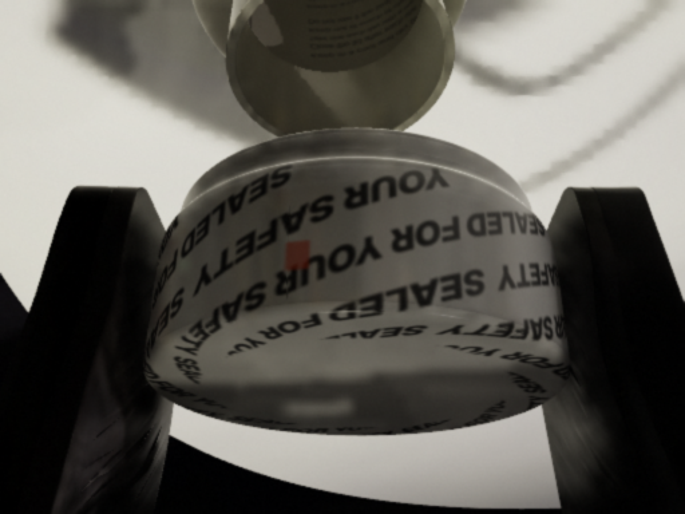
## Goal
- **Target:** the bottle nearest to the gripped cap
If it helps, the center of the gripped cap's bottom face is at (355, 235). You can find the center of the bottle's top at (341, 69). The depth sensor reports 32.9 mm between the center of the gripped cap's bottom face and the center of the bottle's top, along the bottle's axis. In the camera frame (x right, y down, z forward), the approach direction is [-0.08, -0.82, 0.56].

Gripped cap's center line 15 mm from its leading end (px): (355, 369)
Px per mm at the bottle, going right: 7.0
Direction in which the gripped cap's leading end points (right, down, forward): [0.01, -0.89, 0.46]
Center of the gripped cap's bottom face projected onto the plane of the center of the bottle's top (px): (333, 42)
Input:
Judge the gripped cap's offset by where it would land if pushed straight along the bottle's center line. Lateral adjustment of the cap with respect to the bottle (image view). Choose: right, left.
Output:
Right
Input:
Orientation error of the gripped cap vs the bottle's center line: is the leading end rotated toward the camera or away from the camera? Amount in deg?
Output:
Toward, 6 degrees
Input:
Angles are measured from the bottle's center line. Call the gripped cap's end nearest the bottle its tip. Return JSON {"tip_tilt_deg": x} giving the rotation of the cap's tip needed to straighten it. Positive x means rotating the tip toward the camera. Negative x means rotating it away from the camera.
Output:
{"tip_tilt_deg": -6}
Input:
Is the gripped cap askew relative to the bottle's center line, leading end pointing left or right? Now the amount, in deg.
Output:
Right, 6 degrees
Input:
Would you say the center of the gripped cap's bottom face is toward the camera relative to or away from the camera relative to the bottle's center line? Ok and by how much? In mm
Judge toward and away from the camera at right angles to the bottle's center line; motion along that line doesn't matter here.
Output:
Toward, 4.7 mm
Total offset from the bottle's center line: 4.7 mm
